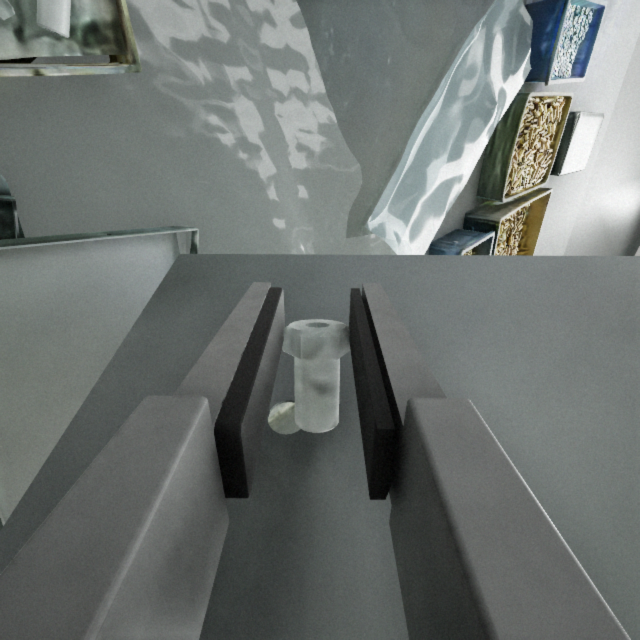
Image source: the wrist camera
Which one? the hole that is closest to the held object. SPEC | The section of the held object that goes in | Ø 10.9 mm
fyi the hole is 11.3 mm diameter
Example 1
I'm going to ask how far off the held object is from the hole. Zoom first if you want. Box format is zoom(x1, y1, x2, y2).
zoom(130, 230, 420, 520)
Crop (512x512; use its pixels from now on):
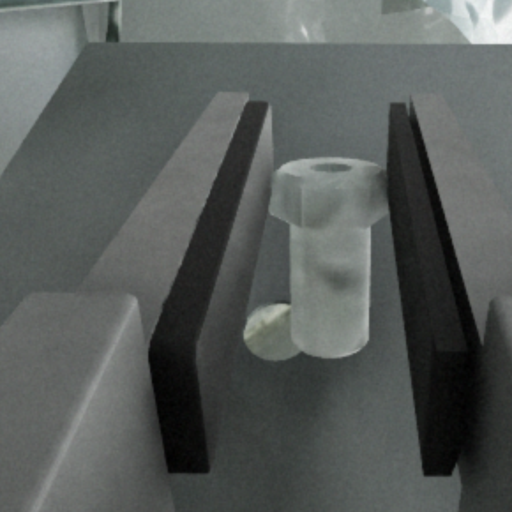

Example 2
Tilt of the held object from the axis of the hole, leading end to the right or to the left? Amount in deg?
Left, 4°

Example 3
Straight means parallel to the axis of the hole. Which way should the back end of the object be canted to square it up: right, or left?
It should be canted left.

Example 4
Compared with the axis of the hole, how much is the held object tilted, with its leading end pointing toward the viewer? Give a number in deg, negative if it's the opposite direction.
29

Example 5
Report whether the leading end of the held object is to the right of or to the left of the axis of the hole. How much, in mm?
Right, 8 mm

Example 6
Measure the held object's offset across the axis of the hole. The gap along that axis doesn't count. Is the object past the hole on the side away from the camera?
No

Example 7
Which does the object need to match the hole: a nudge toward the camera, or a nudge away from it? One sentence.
It needs a nudge away from the camera.

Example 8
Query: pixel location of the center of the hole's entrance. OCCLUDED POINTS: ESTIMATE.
[278, 329]

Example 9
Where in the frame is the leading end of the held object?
[329, 340]

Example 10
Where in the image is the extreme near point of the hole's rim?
[279, 361]

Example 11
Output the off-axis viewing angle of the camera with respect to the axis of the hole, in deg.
34°

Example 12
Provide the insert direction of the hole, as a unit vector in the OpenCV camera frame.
[0.01, 0.76, 0.65]

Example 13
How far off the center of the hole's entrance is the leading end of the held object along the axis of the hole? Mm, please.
10 mm

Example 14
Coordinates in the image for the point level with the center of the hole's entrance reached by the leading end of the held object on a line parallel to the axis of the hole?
[330, 376]
